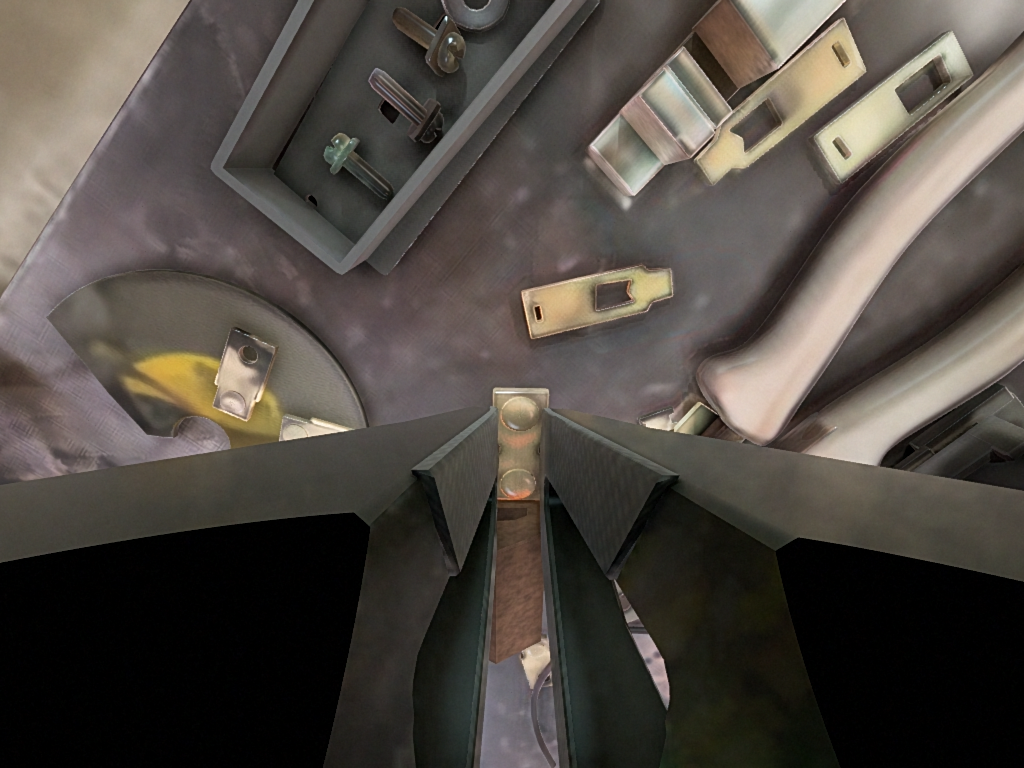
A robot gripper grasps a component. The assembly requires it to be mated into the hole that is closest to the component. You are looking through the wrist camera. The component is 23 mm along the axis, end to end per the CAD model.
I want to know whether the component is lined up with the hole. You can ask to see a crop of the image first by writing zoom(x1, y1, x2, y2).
zoom(440, 330, 670, 560)
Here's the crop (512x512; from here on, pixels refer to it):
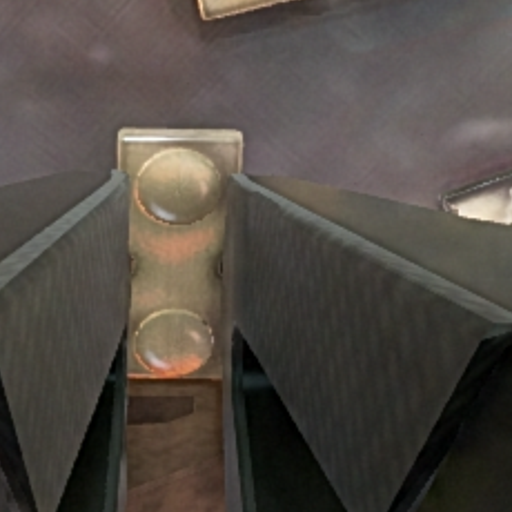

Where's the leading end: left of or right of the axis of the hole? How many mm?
right, 3.8 mm

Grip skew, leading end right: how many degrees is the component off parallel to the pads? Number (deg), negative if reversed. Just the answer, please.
0

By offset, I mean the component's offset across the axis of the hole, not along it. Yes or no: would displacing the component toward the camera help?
Yes

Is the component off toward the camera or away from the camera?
away from the camera

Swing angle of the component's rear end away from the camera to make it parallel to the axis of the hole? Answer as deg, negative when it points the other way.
5

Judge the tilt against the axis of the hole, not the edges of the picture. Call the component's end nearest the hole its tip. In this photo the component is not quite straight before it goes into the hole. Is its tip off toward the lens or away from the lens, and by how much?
Away from the lens, 5°
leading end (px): [172, 377]
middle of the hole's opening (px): [128, 409]
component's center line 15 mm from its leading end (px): [177, 229]
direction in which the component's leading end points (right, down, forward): [-0.02, 0.90, 0.43]
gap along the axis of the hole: 0.9 mm
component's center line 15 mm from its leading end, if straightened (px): [175, 222]
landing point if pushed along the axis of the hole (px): [172, 385]
